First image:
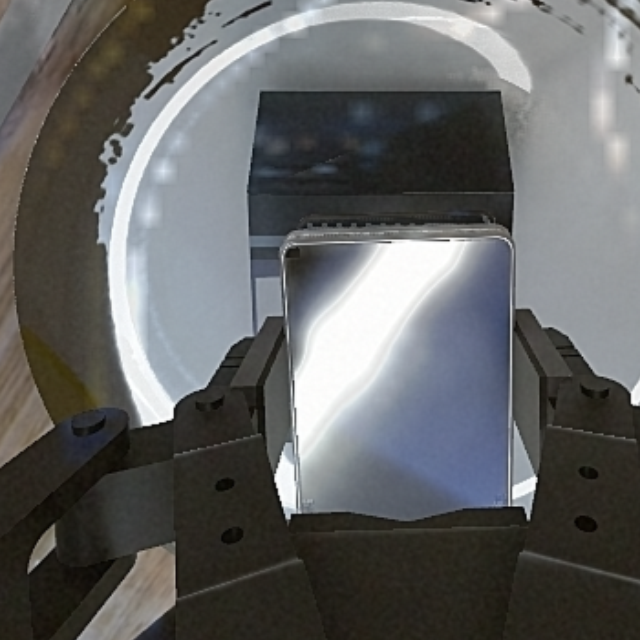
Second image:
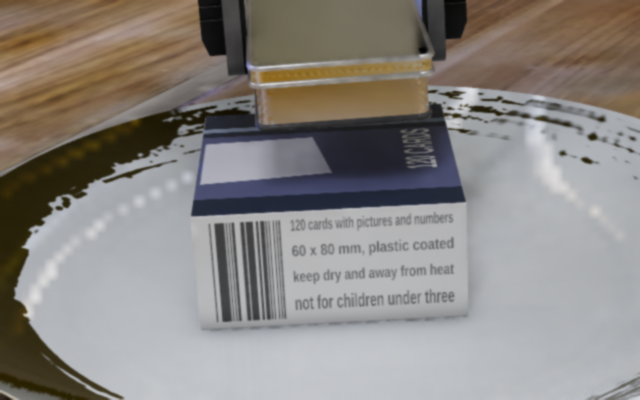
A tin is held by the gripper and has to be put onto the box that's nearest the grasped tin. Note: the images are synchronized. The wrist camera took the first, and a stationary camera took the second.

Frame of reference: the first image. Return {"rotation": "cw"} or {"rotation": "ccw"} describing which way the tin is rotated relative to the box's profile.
{"rotation": "ccw"}

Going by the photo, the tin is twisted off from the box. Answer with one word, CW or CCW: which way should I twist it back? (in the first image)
CW

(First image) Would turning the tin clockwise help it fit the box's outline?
Yes.

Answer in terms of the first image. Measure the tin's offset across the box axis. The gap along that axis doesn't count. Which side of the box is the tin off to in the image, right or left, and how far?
Right, 4.9 mm

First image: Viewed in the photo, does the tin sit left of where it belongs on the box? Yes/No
No

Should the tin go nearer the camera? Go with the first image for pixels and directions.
No

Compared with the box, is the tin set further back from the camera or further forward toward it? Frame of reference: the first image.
Further forward

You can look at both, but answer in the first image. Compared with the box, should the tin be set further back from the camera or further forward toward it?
Further back
